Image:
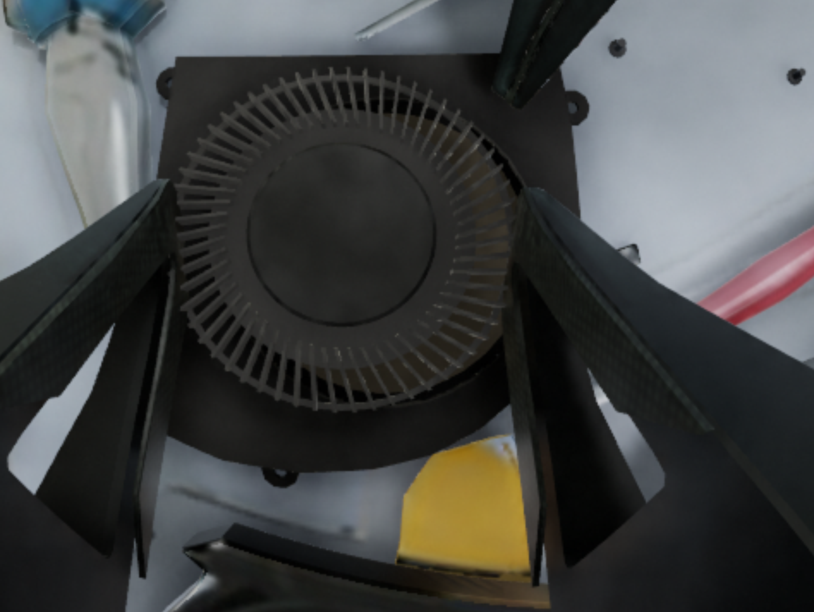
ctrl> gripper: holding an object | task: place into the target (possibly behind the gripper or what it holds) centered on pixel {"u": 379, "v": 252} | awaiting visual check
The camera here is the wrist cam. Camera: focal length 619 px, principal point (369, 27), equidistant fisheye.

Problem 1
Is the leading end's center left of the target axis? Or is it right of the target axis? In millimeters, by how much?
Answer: 5.0 mm left
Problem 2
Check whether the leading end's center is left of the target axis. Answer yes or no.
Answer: yes
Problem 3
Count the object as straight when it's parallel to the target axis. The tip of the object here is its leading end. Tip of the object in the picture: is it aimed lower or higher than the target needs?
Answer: lower
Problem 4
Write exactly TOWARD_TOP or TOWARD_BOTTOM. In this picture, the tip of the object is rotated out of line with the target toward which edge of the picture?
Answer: TOWARD_BOTTOM
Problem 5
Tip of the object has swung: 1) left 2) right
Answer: 1
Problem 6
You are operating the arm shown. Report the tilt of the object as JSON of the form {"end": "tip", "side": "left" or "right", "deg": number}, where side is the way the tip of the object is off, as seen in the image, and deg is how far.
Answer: {"end": "tip", "side": "left", "deg": 7}
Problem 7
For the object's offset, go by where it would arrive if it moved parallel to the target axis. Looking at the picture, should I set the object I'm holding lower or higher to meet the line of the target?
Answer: lower
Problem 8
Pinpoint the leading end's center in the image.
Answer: (341, 236)
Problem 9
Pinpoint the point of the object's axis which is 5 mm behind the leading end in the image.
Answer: (341, 232)
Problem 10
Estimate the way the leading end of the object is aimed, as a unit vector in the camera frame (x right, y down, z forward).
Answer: [-0.02, 0.47, 0.88]
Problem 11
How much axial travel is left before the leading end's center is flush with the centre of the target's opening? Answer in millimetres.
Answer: Hard to tell from nearly end-on: about 6 to 19 mm. A look from the side would help.
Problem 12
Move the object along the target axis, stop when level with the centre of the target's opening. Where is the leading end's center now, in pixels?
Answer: (353, 239)
